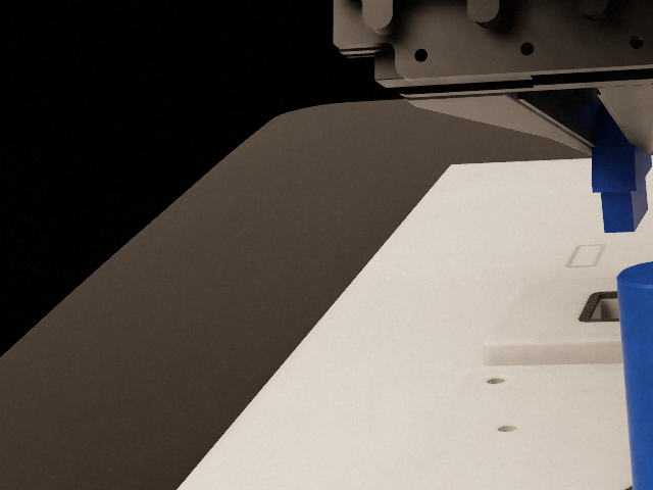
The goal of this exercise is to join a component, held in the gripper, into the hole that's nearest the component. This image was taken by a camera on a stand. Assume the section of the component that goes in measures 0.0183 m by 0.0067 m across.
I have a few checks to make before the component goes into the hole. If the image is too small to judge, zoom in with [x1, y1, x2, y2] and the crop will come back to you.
[333, 90, 653, 410]
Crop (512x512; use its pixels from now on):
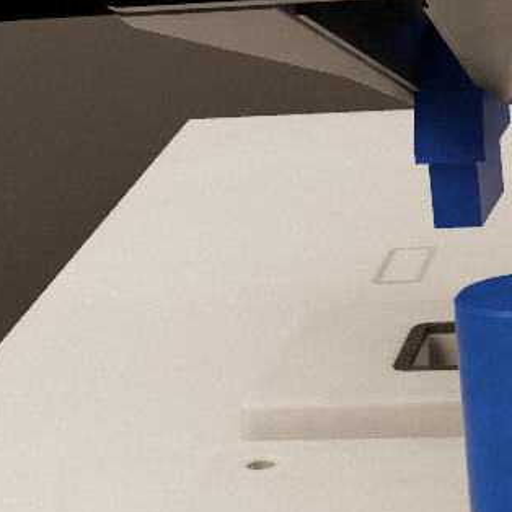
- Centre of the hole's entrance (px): (443, 345)
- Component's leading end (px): (469, 209)
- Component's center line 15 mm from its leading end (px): (460, 105)
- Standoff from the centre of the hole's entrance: 21.9 mm
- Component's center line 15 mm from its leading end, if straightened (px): (461, 104)
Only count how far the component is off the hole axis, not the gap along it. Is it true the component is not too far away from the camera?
Yes
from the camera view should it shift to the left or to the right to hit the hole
to the left
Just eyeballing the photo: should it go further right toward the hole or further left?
It should go further left.
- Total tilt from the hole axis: 1°
